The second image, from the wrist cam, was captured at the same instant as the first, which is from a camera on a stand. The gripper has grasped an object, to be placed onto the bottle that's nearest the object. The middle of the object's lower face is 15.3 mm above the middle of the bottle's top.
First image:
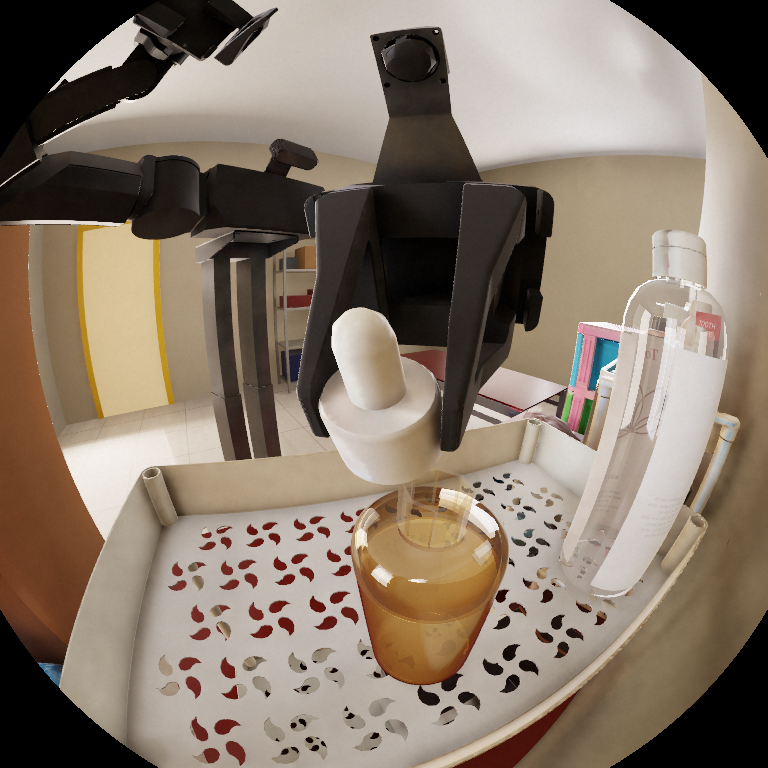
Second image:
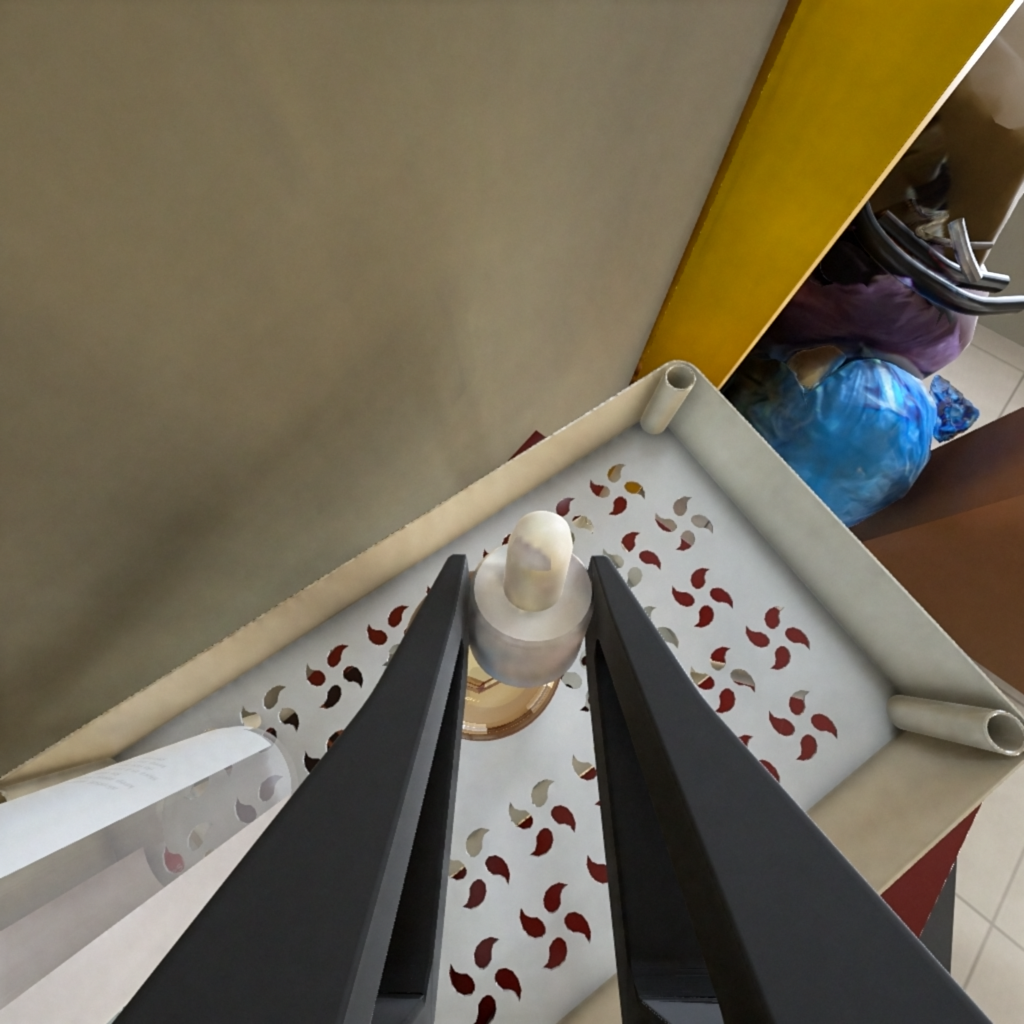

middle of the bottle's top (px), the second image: (477, 649)
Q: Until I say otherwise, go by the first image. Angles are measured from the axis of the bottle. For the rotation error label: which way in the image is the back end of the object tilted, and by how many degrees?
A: Left, 4°
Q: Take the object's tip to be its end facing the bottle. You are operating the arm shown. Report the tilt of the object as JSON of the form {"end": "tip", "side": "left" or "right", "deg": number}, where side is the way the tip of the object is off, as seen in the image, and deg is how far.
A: {"end": "tip", "side": "right", "deg": 4}
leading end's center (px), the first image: (391, 438)
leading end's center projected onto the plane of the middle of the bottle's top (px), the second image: (524, 631)
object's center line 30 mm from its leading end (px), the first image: (375, 325)
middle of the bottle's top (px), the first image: (436, 487)
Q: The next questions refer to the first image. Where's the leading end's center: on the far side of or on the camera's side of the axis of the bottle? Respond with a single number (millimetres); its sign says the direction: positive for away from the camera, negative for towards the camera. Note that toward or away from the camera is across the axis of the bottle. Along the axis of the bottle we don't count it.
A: -3.1
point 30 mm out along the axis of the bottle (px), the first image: (449, 376)
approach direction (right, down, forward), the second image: [0.03, 0.30, 0.95]
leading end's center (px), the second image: (524, 629)
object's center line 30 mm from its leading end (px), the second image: (529, 543)
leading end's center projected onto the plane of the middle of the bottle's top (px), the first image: (389, 491)
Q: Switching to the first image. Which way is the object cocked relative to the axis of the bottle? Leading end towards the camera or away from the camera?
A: away
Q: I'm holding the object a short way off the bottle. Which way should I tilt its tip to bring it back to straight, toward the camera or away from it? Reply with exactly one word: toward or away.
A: toward
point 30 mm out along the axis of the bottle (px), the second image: (460, 652)
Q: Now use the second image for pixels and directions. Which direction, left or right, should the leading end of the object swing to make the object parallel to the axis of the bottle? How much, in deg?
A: right, 1°
